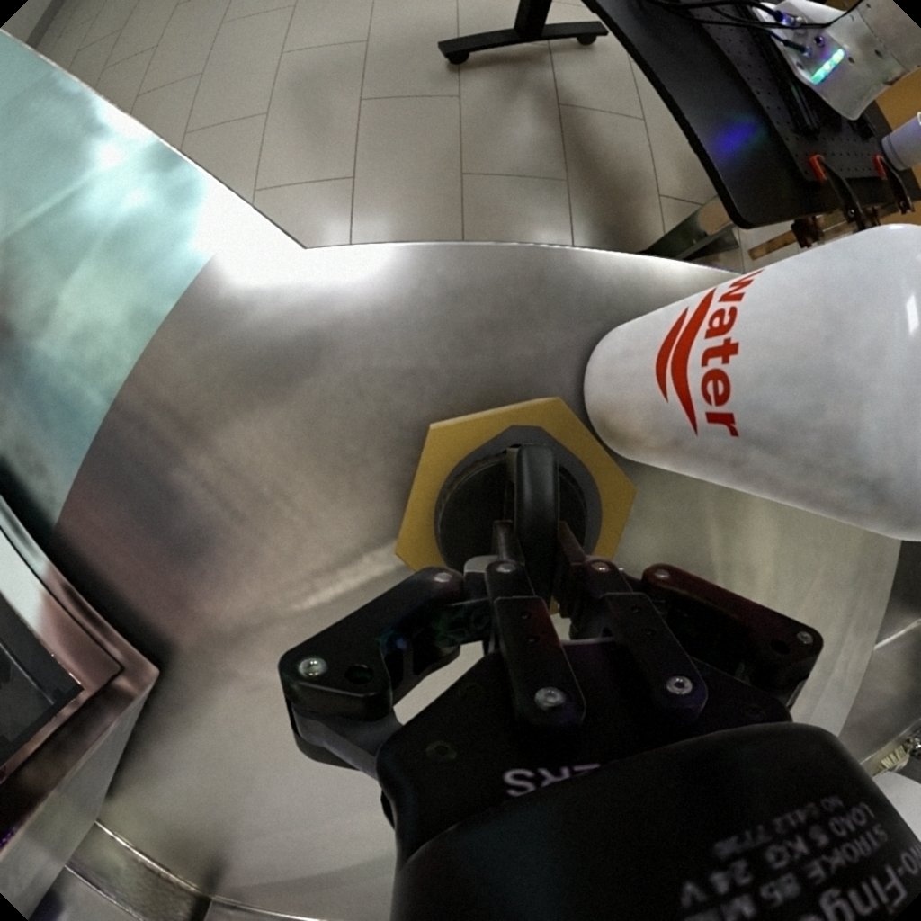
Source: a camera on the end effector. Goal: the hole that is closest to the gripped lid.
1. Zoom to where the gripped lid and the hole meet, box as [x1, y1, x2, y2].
[360, 340, 640, 620]
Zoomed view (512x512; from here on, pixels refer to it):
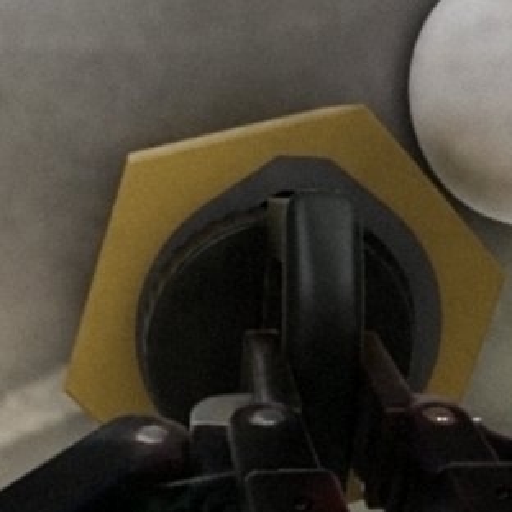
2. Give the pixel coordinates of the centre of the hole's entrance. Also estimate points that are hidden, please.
(293, 334)
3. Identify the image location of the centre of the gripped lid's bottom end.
(270, 332)
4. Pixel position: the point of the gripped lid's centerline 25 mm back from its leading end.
(285, 359)
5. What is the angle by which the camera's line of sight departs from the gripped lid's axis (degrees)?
17.7 deg
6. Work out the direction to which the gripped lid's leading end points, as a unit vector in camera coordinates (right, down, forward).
[-0.05, -0.13, 0.99]
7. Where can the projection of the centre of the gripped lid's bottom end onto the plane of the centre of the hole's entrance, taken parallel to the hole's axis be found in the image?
(269, 331)
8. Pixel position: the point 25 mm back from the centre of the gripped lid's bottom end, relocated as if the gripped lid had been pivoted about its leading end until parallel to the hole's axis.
(287, 358)
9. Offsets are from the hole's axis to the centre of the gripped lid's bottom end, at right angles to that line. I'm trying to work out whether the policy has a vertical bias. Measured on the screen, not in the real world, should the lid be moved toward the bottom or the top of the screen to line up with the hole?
Bottom
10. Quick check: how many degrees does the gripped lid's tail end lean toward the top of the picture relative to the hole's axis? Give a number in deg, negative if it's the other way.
-0.6
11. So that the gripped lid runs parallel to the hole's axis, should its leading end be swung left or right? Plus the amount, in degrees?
Left, 0.6 deg
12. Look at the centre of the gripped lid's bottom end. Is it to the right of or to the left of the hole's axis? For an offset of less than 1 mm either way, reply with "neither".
Left
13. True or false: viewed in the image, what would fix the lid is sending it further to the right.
True
